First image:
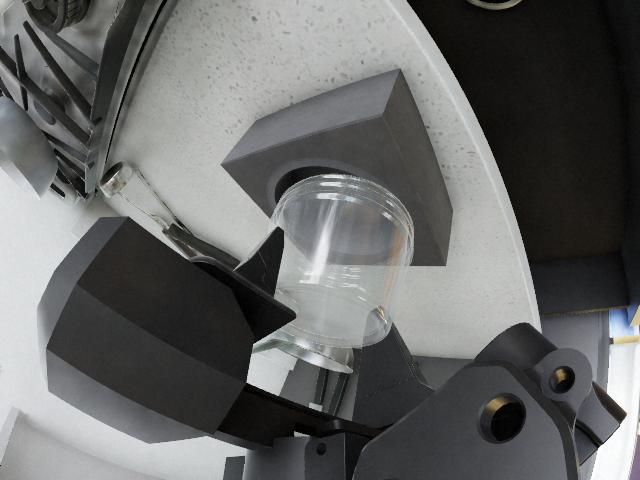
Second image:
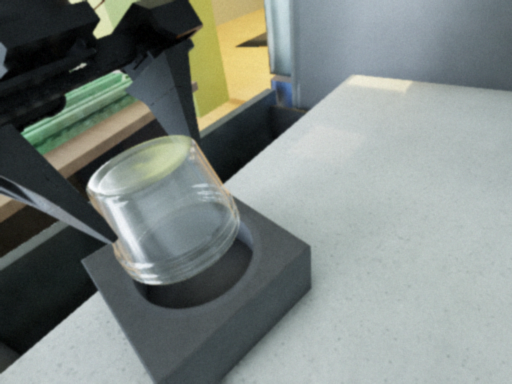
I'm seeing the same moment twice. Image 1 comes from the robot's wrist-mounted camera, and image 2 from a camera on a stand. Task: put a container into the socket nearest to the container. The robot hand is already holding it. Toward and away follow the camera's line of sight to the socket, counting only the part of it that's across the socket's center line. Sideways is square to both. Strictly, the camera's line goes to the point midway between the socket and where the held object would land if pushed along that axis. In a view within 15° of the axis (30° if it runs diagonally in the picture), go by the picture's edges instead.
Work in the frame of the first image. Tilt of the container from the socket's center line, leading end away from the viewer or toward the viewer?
Away

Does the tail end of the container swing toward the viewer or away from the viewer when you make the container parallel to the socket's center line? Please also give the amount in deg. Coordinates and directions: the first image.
Away, 9 deg
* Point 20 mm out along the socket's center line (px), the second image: [185, 232]
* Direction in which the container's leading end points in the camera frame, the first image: [0.23, -0.75, 0.62]

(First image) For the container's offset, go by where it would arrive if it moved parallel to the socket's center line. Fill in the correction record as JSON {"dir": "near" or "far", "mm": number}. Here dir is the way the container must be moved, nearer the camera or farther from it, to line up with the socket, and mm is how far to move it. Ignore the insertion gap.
{"dir": "far", "mm": 5.2}

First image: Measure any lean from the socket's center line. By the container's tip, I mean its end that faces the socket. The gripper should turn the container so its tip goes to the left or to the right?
So the tip goes to the right.

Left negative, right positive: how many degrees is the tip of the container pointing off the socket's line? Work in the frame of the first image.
-5°
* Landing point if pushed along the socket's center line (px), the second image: [187, 245]
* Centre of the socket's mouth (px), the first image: [335, 217]
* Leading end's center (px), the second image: [184, 237]
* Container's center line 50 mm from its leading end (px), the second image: [151, 179]
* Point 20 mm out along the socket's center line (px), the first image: [325, 242]
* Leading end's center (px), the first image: [344, 227]
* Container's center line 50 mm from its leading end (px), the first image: [326, 299]
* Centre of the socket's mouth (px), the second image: [193, 252]
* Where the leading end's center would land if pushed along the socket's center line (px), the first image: [348, 216]

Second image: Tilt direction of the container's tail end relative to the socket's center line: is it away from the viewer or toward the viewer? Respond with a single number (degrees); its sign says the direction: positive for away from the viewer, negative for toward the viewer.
8
